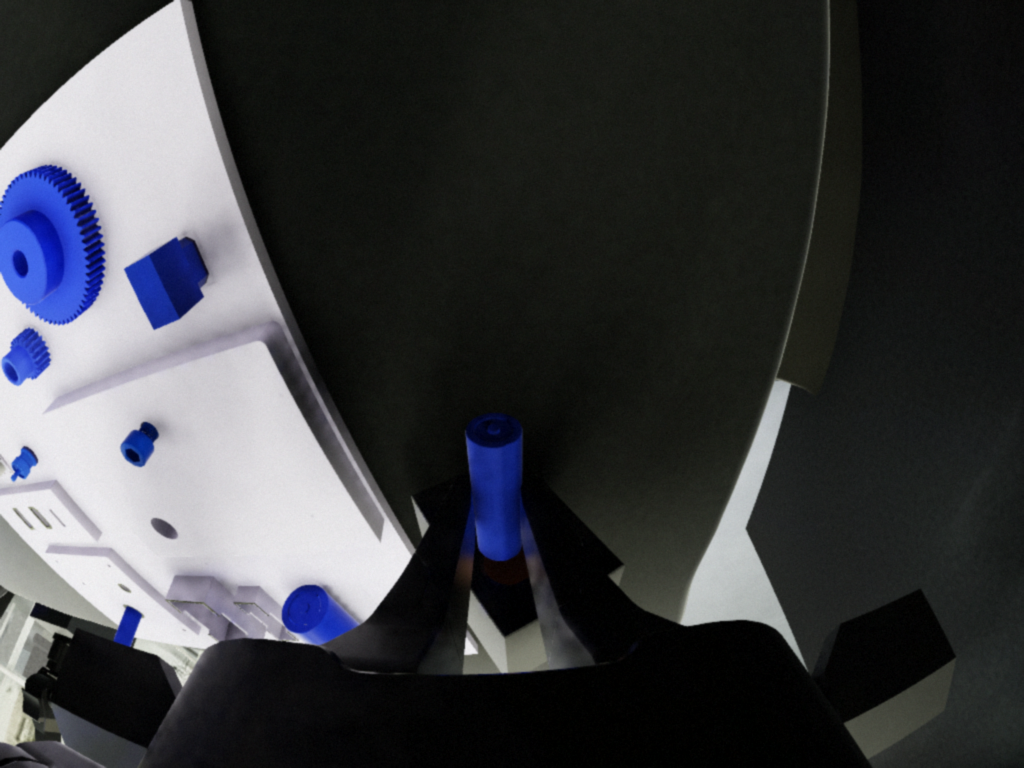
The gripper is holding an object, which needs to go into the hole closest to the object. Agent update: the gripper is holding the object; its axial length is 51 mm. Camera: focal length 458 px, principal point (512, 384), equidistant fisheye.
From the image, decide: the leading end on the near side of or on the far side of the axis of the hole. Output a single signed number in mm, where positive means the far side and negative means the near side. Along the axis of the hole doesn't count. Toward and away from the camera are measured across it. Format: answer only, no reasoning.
5.8
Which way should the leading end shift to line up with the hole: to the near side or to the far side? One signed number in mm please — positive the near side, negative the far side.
5.8
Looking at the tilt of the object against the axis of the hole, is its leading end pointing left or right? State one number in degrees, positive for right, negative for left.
-1
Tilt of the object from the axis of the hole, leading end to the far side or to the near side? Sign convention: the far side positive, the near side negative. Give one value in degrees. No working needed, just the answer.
-1
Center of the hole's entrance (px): (509, 563)
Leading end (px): (500, 545)
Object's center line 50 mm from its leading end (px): (494, 429)
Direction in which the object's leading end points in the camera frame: [0.01, 0.83, 0.56]
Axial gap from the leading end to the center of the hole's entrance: 2.0 mm
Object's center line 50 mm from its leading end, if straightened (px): (492, 432)
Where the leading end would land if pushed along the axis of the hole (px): (500, 549)
